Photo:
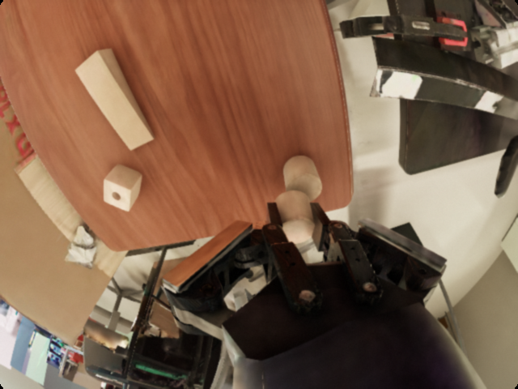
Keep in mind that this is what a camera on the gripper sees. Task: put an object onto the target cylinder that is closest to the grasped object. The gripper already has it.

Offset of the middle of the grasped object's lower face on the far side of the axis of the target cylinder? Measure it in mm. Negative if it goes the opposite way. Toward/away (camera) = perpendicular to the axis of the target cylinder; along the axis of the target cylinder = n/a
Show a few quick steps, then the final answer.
Leading end at (291, 203), target cylinder at (304, 189)
Gap along the axis ≈ 3.2 mm
Pushed straight on, it lands at (291, 201)
Its miss has a component of 8.4 px away from the camera
Scale that way ≈ 0.97 px/mm
Offset = 8.4 / 0.97 = 8.7 mm
Answer: +8.7

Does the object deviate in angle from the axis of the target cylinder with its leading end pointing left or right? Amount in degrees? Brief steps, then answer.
Leading end at (291, 203)
20 mm back along its center line: (294, 222)
If it were straight, that would be at (294, 221)
The difference has a component of 0.0 px right
At about 1.36 px/mm, that's 0.0 / 1.36 = 0.0 mm
Its rear end leans asin(0.0 / 20) = 0° that way
Answer: 0°

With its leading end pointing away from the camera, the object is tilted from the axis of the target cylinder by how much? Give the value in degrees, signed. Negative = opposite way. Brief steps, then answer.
Leading end at (291, 203)
20 mm back along its center line: (294, 222)
If it were straight, that would be at (294, 221)
The difference has a component of 1.4 px away from the camera
At about 0.95 px/mm, that's 1.4 / 0.95 = 1.5 mm
Its rear end leans asin(1.5 / 20) = 4° that way, so its leading end points toward the camera
Answer: -4

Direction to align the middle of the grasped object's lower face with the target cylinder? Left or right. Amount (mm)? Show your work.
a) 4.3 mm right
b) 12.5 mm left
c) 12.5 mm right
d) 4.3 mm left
Leading end at (291, 203), target cylinder at (304, 189)
Gap along the axis ≈ 3.2 mm
Pushed straight on, it lands at (291, 201)
Its miss has a component of 15.6 px left
Scale that way ≈ 1.25 px/mm
Offset = 15.6 / 1.25 = 12.5 mm
Answer: c

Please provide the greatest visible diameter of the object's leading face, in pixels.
36 px

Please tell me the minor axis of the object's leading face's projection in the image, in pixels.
25 px

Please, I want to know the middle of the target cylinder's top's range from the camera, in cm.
17.5 cm

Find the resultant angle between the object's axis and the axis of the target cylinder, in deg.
4°
